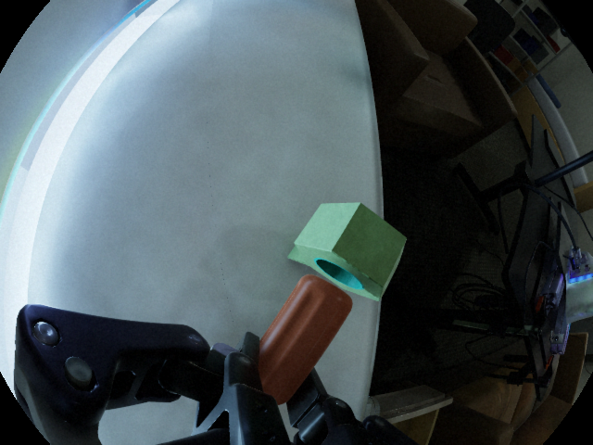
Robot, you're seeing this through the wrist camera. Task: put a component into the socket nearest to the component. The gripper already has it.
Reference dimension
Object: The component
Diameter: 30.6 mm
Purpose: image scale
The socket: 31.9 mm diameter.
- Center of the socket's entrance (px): [338, 274]
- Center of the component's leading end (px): [330, 285]
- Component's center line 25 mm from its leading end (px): [304, 327]
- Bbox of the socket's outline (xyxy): [316, 259, 362, 288]
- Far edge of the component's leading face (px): [329, 288]
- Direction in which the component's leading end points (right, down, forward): [0.54, -0.80, 0.25]
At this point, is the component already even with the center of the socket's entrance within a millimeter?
No
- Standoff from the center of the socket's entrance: 11.6 mm
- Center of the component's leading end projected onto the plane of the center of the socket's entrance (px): [342, 267]
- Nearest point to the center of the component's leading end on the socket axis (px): [328, 290]
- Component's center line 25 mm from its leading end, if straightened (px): [303, 327]
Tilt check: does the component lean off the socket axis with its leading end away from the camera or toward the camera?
Toward
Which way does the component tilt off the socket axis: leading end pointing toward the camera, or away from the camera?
Toward
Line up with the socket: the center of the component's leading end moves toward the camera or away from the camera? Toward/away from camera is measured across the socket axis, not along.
Away
